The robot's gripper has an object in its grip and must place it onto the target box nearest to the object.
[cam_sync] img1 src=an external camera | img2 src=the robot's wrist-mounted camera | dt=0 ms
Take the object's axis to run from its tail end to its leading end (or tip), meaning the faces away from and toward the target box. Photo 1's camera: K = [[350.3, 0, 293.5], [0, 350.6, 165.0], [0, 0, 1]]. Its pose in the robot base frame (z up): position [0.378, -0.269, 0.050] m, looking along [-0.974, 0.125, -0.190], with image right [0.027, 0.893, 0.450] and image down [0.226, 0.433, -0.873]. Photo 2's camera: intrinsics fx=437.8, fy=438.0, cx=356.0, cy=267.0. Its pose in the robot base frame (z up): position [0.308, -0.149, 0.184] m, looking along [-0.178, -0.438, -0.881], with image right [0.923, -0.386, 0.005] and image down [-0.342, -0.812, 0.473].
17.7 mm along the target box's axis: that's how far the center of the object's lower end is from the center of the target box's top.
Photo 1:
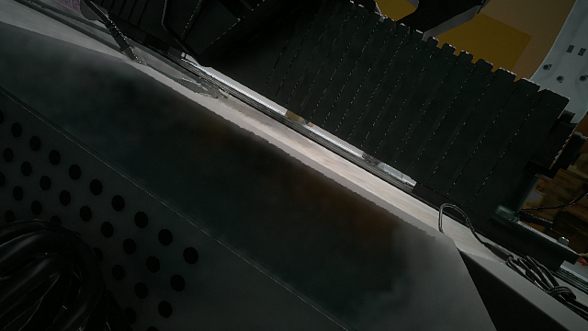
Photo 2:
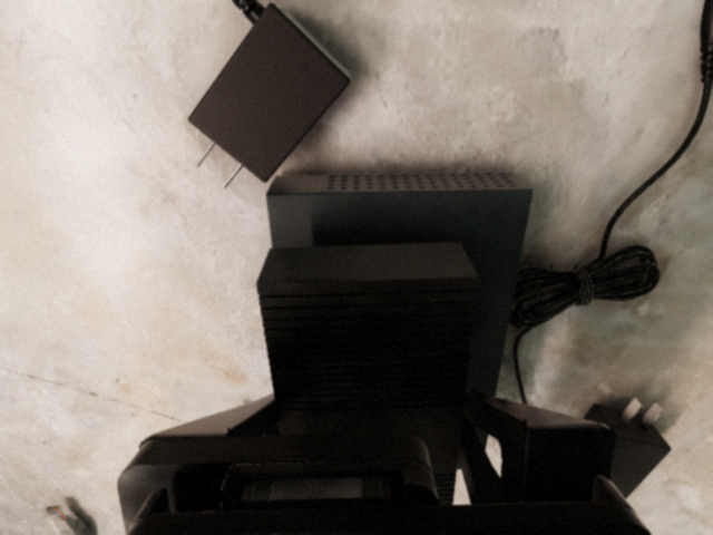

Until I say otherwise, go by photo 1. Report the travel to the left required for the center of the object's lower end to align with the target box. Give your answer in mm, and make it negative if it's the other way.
1.4

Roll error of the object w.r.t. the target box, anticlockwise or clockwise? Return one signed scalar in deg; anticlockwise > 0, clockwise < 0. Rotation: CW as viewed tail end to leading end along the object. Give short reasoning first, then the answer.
Across its leading end, its midline runs from (99, 0) to (458, 197)
Matched to the target box, that would run from (102, 2) to (459, 197)
So it's rolled about 1° anticlockwise
Answer: 1

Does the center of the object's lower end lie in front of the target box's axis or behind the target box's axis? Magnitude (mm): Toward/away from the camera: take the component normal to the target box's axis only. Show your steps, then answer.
Photo 1: leading end at (253, 85), target box at (223, 139)
Photo 2: leading end at (368, 393), target box at (393, 358)
Let g be the gap along the axis, d the offset away from photo 1's camera, and s the offset to the right in photo 1
s ≈ 1.4 mm
In photo 1 it looks 20.0 mm out along the axis: 0.98 g + 0.21 d = 20.0
In photo 2 it looks -12.6 mm across the axis (right is positive): -0.94 d - 0.33 s = -12.6
Solving: g = 17.6 mm, d = 12.9 mm
Answer: 12.9 mm behind

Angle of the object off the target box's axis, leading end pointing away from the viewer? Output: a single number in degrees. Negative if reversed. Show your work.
If it were straight, the object would be seen about 88° from end-on
It's seen about 87° from end-on
Its tail end leans 88 - 87 = 1° toward the viewer, so its leading end points away from the viewer
Answer: 1

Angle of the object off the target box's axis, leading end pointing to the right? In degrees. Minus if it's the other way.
-1

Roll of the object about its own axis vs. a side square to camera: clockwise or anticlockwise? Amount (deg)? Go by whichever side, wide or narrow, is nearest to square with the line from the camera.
25° clockwise
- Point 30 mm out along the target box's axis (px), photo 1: (267, 44)
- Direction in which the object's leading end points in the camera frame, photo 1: [-0.46, 0.87, 0.20]
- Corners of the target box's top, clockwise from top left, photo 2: (264, 193), (535, 189), (482, 471), (297, 473)
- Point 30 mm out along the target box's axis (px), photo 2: (400, 407)
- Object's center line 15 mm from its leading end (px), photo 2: (369, 421)
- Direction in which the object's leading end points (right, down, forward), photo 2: [-0.01, -0.46, 0.89]
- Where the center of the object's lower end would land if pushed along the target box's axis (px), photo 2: (367, 366)
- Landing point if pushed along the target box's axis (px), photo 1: (231, 133)

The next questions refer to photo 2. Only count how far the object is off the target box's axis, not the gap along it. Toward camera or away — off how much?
3.5 mm away from the camera.

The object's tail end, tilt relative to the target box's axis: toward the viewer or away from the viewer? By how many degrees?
1° toward
